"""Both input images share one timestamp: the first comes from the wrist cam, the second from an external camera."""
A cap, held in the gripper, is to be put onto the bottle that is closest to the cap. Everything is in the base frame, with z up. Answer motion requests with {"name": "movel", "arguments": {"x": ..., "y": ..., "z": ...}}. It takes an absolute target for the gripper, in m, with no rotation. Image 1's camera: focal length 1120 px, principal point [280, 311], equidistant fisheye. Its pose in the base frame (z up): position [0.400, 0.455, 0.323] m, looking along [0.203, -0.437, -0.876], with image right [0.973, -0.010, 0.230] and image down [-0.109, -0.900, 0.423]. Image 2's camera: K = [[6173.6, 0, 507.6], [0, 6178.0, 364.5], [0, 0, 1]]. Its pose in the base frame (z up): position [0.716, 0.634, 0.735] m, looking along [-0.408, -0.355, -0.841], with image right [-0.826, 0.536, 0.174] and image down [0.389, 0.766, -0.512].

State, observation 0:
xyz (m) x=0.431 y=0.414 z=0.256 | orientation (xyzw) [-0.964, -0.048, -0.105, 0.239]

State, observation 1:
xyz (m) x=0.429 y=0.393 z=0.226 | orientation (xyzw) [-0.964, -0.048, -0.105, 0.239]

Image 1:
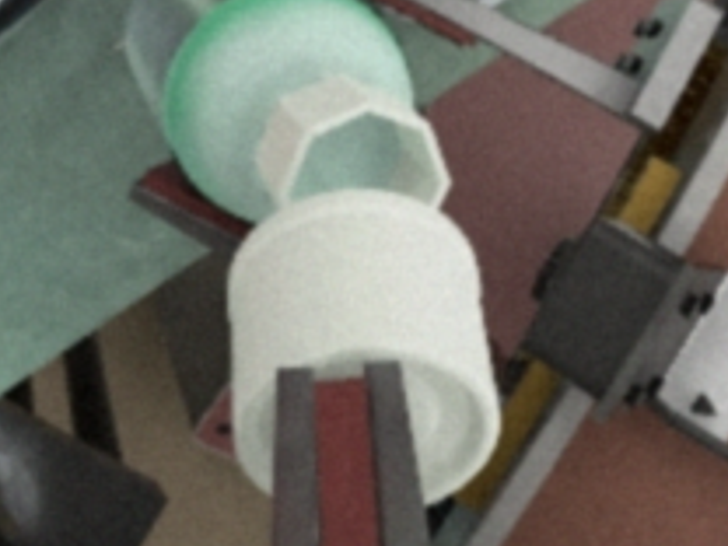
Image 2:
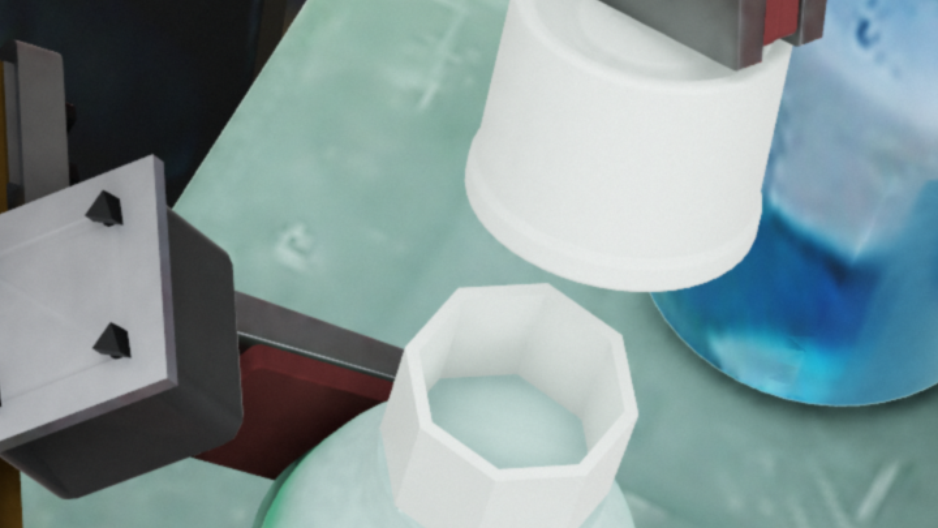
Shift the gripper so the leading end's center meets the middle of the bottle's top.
{"name": "movel", "arguments": {"x": 0.438, "y": 0.397, "z": 0.204}}

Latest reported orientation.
[-0.964, -0.048, -0.105, 0.239]
